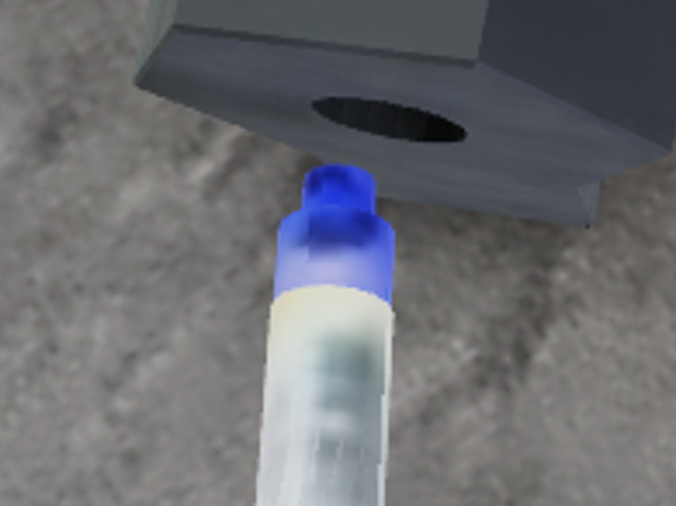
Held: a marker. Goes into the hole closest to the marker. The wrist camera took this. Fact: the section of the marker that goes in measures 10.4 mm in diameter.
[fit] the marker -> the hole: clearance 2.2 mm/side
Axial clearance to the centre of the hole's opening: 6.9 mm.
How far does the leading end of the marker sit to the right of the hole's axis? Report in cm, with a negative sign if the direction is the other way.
-0.34
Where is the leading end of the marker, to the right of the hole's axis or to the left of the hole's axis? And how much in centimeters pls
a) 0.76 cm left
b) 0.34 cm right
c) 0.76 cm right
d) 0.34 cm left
d
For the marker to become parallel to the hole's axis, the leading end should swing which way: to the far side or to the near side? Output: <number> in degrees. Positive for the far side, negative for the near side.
-19
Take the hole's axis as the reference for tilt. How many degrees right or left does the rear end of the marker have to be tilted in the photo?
7° left.
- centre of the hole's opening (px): (389, 120)
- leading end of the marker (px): (339, 181)
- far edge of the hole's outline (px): (385, 136)
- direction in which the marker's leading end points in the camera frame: [0.05, -0.92, 0.38]
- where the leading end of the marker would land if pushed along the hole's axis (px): (354, 109)
